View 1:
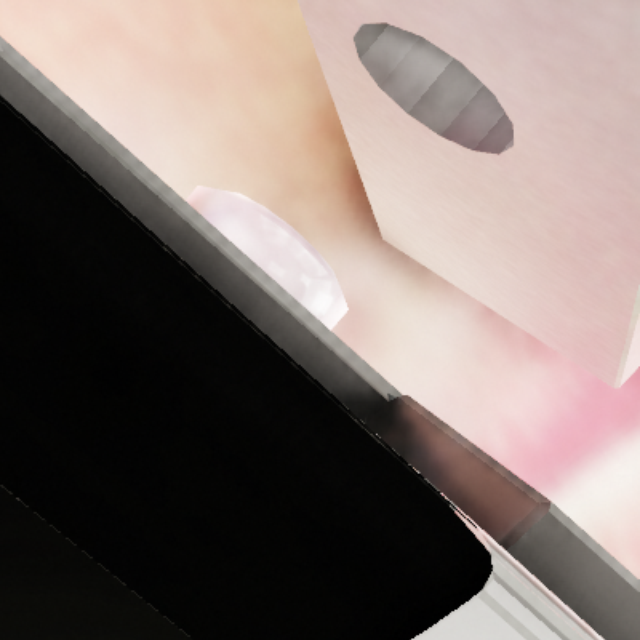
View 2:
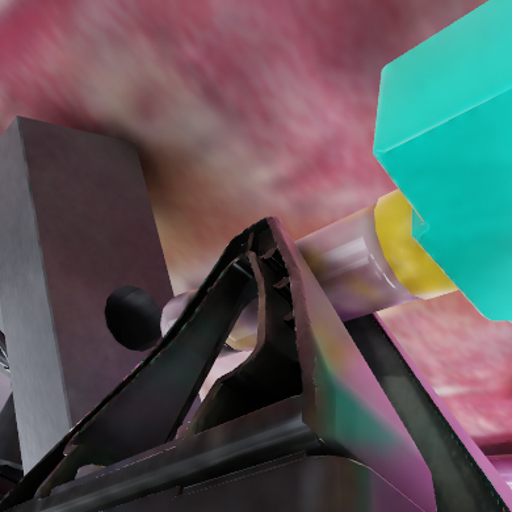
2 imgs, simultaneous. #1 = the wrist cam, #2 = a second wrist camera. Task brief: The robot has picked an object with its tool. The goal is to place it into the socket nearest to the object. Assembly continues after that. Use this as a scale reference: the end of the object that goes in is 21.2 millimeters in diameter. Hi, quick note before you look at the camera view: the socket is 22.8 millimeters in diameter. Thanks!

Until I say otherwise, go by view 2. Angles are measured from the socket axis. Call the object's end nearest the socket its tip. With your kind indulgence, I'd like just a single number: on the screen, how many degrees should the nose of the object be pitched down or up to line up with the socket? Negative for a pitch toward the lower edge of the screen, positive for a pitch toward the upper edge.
-3°
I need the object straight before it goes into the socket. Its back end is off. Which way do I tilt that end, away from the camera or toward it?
Away from the camera.
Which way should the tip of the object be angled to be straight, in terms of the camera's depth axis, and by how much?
Toward the camera, 2°
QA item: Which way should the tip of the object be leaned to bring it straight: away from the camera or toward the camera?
The tip should be leaned 2° toward the camera.
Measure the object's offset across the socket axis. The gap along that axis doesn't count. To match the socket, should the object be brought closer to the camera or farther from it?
Farther
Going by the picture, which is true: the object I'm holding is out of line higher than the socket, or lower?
lower
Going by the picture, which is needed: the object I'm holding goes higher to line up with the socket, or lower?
higher
